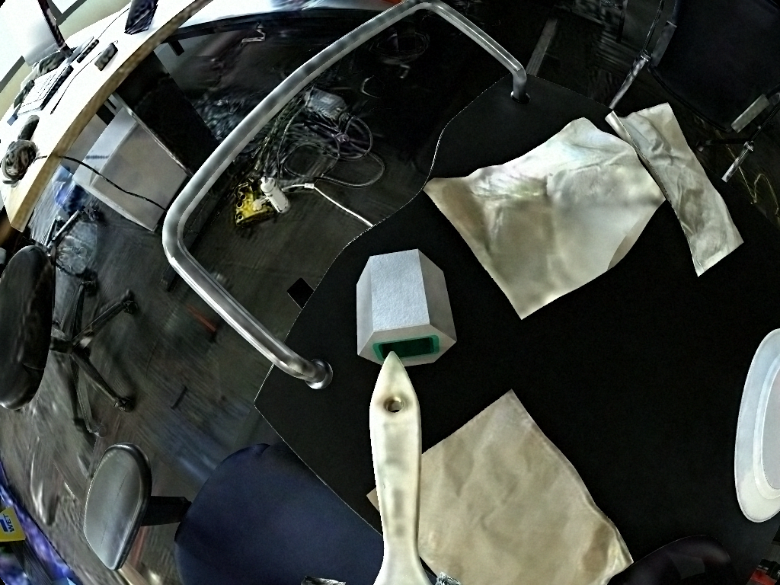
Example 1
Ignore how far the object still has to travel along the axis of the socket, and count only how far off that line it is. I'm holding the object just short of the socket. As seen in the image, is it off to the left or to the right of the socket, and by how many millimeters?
To the left, 7.2 mm
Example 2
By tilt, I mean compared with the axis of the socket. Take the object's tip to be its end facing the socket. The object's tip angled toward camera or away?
away
